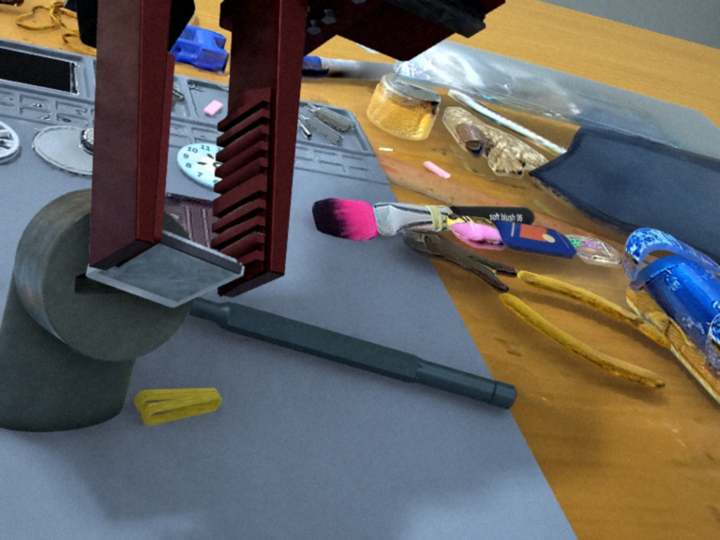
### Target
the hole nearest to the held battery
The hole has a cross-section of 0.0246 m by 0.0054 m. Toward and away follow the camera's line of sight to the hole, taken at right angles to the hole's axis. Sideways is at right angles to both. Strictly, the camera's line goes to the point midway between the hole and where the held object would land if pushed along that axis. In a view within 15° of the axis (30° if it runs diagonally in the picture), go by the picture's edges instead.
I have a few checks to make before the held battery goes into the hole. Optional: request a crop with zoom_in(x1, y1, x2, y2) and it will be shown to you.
zoom_in(0, 140, 260, 400)
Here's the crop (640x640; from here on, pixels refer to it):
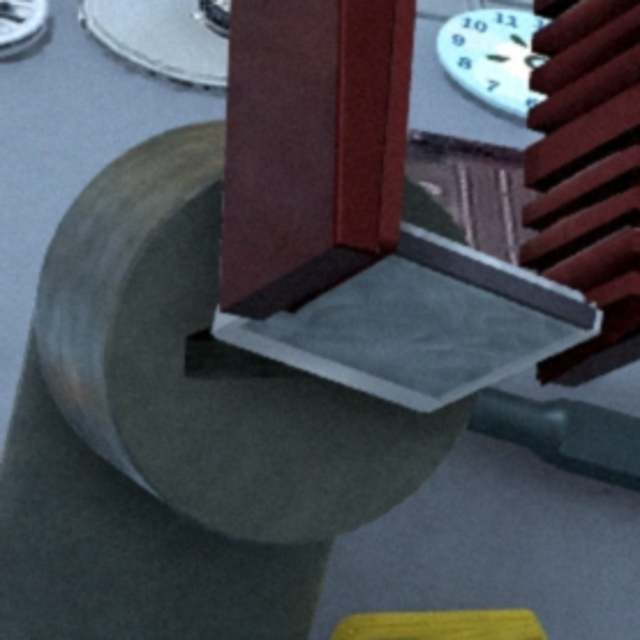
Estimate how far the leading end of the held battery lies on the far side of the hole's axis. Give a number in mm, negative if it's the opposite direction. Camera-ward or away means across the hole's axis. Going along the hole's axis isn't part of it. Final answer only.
-1.5
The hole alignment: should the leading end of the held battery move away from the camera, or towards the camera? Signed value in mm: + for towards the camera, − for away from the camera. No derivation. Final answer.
-1.5
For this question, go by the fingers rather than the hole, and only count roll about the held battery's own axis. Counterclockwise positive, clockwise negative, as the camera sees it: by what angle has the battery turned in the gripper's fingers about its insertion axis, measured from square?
-8°
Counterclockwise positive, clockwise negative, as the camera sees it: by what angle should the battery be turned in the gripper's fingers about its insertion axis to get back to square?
8°
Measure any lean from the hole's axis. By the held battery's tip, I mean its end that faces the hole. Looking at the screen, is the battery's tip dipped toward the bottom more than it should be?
Yes
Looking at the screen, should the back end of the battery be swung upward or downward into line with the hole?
downward
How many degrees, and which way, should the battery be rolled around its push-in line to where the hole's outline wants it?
21° counterclockwise.
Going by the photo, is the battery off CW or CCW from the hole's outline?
It's off 21° CW.
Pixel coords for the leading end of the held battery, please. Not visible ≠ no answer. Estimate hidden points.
(324, 360)
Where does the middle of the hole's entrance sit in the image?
(307, 350)
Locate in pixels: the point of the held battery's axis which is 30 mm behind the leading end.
(486, 276)
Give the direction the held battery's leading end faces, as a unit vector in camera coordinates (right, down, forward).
[-0.63, 0.26, 0.74]
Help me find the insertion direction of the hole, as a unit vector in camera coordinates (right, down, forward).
[-0.56, -0.20, 0.80]
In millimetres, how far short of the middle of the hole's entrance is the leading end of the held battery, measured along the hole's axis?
7.5 mm
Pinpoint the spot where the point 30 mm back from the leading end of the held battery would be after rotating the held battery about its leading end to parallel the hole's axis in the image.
(460, 433)
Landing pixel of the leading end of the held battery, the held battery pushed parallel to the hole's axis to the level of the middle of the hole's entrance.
(294, 344)
